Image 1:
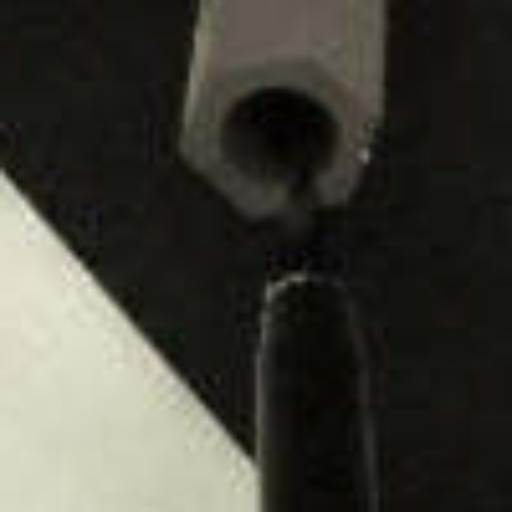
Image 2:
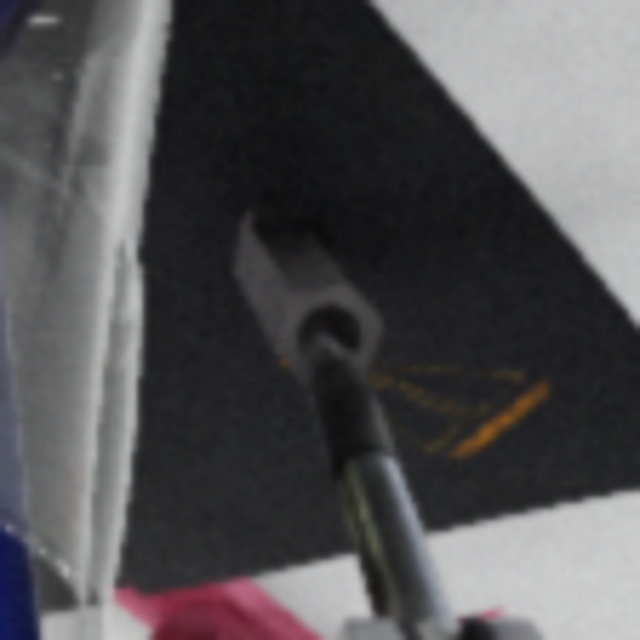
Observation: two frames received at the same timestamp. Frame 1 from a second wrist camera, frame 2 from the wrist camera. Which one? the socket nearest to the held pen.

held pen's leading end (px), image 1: (302, 175)
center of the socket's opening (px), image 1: (279, 137)
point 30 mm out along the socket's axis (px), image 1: (260, 345)
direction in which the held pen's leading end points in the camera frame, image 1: [-0.03, -0.56, 0.83]
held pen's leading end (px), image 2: (320, 339)
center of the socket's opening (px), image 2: (329, 336)
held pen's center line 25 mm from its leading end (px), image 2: (335, 383)
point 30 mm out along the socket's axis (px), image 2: (362, 388)
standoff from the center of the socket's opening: 4.8 mm
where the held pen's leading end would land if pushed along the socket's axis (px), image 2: (316, 331)
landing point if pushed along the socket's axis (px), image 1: (304, 145)
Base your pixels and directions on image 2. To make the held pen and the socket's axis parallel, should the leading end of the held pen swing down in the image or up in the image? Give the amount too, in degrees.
0 degrees
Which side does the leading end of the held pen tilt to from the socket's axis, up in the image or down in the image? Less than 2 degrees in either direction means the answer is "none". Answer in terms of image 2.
none
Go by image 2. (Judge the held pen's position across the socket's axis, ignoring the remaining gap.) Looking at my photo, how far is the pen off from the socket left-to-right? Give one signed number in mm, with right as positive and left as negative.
-2.2 mm
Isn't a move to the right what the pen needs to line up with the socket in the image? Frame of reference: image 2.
Yes
